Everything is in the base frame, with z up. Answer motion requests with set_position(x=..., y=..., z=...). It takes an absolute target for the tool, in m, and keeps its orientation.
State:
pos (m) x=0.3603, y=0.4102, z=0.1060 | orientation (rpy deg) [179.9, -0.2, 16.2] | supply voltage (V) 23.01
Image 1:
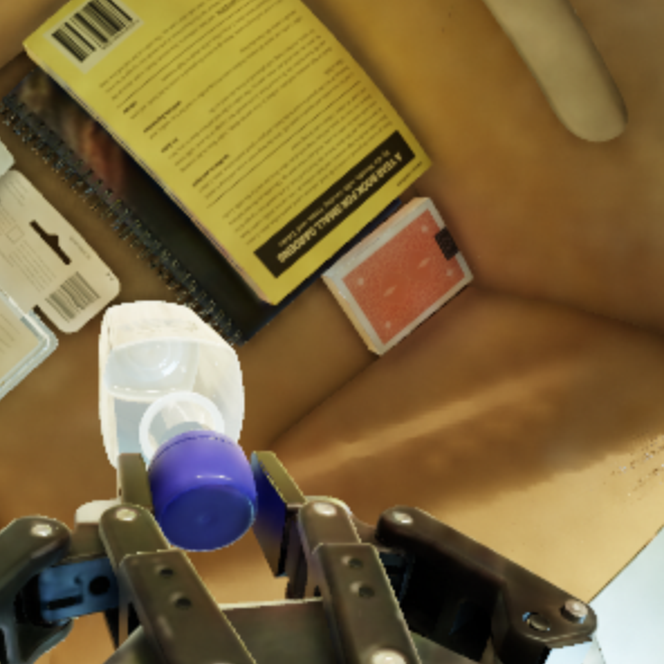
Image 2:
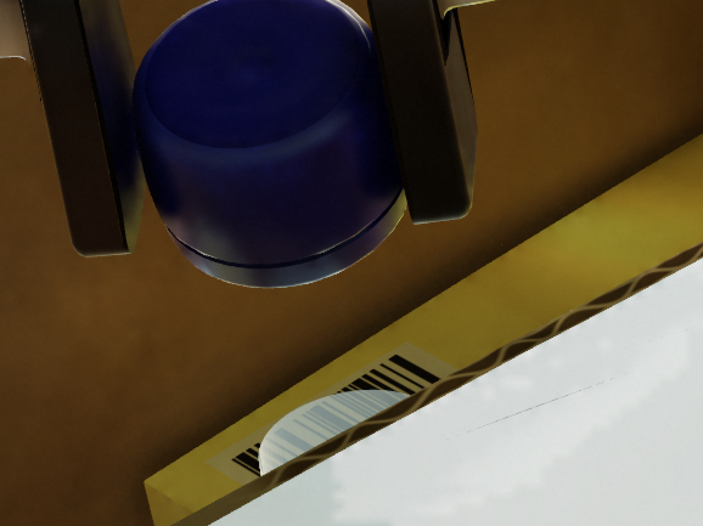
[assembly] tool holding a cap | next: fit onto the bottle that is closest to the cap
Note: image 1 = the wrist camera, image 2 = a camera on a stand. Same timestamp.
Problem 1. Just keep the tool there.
set_position(x=0.3603, y=0.4102, z=0.1060)
